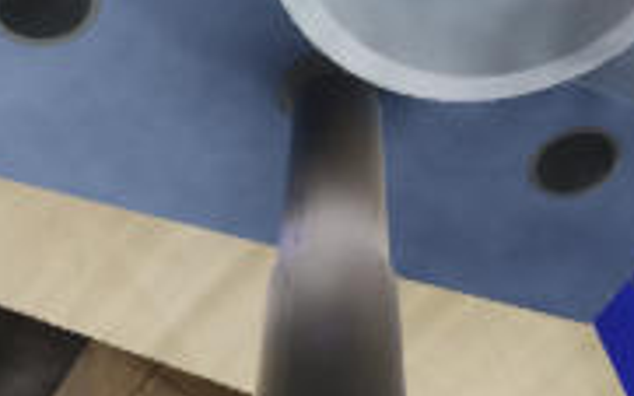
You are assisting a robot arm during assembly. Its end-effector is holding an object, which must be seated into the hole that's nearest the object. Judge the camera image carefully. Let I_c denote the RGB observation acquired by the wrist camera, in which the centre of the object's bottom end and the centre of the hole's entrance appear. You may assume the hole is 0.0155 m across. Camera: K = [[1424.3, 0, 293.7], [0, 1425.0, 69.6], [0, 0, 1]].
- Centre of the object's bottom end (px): (336, 110)
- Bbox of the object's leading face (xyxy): [292, 68, 380, 150]
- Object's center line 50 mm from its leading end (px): (333, 243)
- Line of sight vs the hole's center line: 42 deg
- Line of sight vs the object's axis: 21 deg
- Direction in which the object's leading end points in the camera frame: [0.04, -0.34, 0.94]
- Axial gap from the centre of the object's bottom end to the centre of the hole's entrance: 5.5 mm
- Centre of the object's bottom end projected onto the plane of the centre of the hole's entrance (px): (331, 89)
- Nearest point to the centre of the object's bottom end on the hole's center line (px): (336, 109)
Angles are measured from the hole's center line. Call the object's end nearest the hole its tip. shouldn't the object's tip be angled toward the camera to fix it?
yes
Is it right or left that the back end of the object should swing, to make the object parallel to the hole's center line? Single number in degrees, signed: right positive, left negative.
6
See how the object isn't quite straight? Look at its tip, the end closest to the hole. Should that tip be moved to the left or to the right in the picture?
Left
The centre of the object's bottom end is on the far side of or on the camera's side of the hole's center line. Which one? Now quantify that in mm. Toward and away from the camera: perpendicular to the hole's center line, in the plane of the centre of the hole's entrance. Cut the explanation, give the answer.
Far side, 0.2 mm
